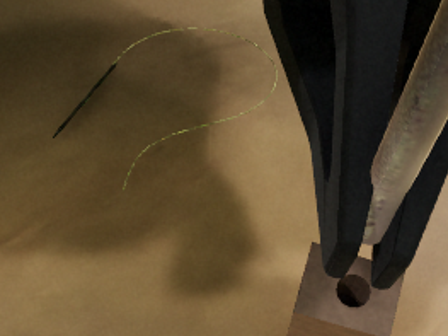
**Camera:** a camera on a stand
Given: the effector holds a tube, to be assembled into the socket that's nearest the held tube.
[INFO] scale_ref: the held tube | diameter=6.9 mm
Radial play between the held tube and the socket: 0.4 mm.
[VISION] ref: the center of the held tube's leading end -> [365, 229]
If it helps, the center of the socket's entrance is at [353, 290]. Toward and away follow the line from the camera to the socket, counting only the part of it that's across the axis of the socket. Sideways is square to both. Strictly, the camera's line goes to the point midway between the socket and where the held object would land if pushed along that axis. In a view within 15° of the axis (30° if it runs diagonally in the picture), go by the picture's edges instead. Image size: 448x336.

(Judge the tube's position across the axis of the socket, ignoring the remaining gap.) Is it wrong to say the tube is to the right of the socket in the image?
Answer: Yes
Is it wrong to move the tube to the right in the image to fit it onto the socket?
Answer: No
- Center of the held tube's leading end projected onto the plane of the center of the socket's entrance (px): [342, 279]
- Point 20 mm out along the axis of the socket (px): [370, 259]
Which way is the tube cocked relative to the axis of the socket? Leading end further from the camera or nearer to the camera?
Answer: Nearer
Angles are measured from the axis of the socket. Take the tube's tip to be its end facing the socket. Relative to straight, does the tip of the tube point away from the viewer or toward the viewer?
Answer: toward
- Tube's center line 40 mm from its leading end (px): [446, 61]
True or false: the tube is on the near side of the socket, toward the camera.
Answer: False
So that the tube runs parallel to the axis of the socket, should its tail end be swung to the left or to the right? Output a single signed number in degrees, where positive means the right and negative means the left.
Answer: 0
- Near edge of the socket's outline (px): [346, 305]
